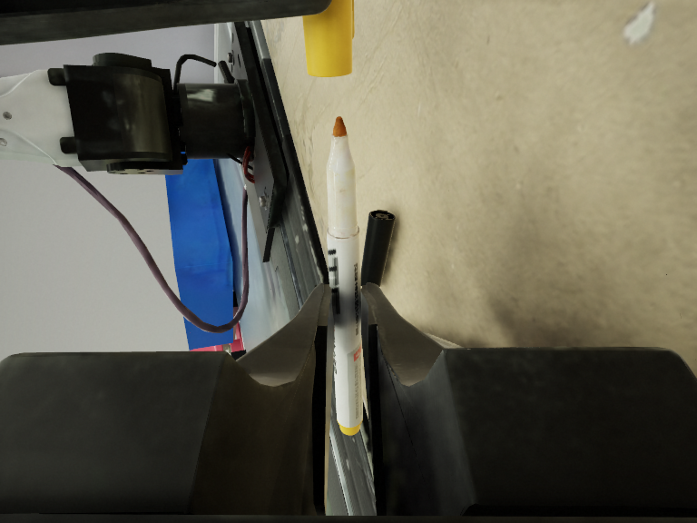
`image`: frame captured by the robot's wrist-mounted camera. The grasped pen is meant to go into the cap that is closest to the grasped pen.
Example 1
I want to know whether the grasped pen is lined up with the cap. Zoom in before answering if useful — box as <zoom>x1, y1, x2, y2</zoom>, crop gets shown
<zoom>210, 0, 430, 220</zoom>
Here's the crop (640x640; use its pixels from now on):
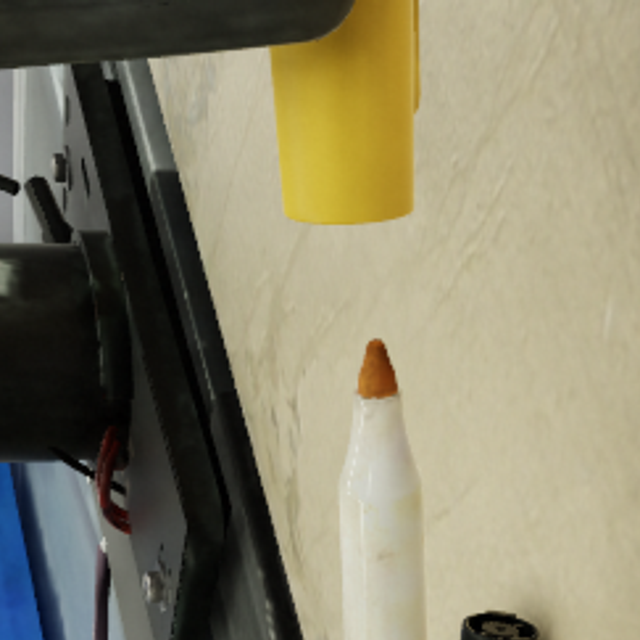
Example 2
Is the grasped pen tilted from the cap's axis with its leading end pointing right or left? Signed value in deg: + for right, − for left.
0.4
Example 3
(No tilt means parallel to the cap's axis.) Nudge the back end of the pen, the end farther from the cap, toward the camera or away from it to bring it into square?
Toward the camera
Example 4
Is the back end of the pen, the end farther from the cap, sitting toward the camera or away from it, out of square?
Away from it
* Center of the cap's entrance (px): (349, 211)
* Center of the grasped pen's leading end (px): (376, 339)
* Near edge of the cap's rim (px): (349, 223)
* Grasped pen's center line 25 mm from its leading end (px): (385, 594)
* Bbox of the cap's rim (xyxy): [293, 201, 405, 223]
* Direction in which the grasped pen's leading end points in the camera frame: [-0.02, -0.80, -0.60]
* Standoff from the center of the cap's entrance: 10.3 mm
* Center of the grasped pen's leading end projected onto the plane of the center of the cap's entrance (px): (370, 212)
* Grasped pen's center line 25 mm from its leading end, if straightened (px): (387, 601)
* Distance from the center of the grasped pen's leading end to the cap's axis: 1.8 mm
